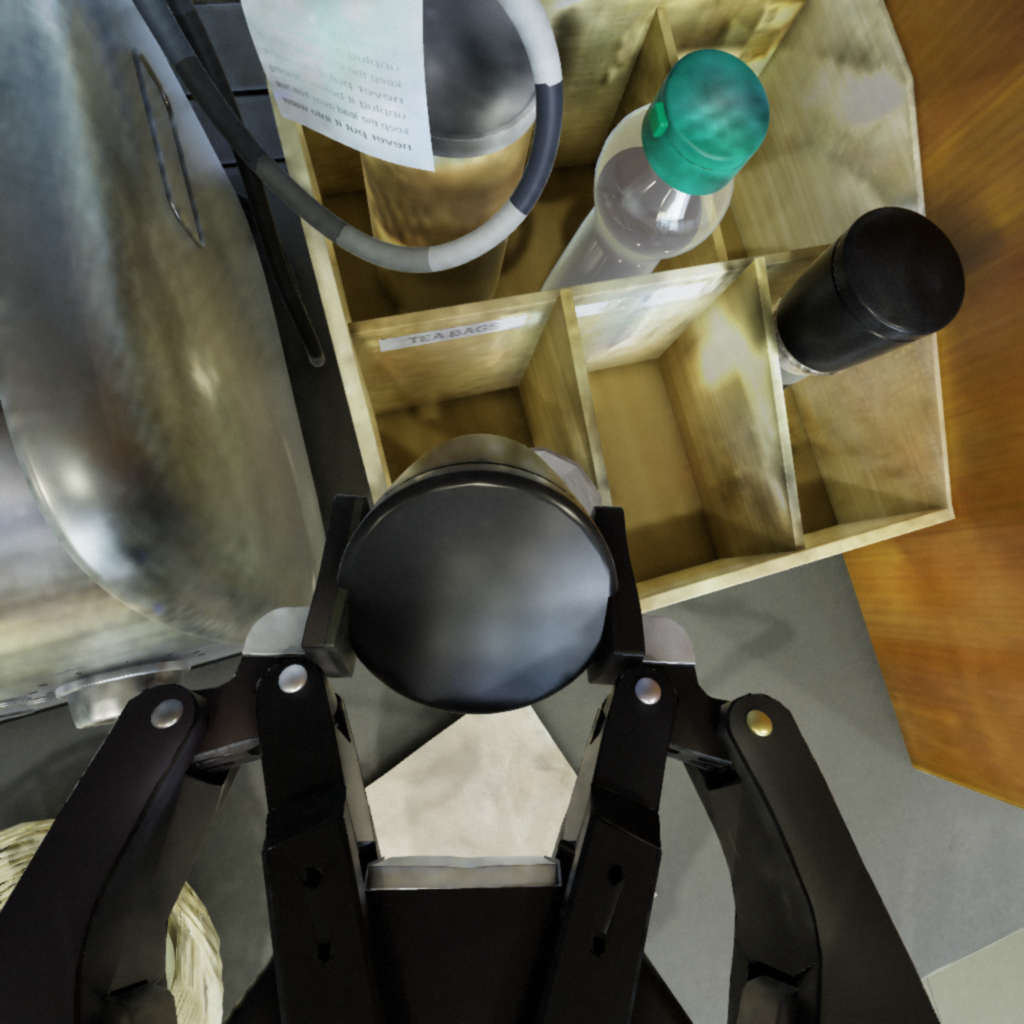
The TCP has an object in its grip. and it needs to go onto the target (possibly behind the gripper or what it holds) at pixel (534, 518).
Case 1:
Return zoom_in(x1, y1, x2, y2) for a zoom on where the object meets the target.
zoom_in(340, 240, 760, 660)
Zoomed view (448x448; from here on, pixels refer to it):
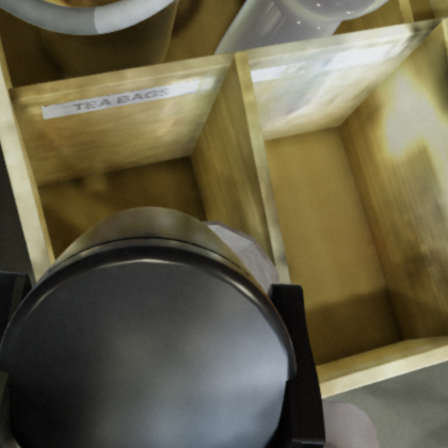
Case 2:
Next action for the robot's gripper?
Swing the object's rear end 5 degrees right and 30 degrees toward the top of the picture, pivoting on its leading end. Move the object 18.9 mm right and 1.1 mm toward the top of the picture. Then push it straight on.
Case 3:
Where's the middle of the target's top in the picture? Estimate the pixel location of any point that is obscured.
(207, 296)
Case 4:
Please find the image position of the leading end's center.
(150, 293)
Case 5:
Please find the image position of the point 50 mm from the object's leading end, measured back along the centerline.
(150, 387)
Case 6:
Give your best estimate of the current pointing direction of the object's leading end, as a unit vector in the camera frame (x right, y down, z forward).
[-0.06, -0.37, 0.93]
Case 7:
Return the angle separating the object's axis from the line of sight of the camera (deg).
22 degrees
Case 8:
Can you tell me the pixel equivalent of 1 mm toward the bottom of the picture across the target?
3.2
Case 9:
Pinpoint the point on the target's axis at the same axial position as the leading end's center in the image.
(215, 290)
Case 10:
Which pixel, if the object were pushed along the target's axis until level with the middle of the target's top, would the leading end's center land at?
(146, 298)
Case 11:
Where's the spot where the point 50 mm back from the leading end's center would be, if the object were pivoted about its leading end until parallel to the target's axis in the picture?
(176, 256)
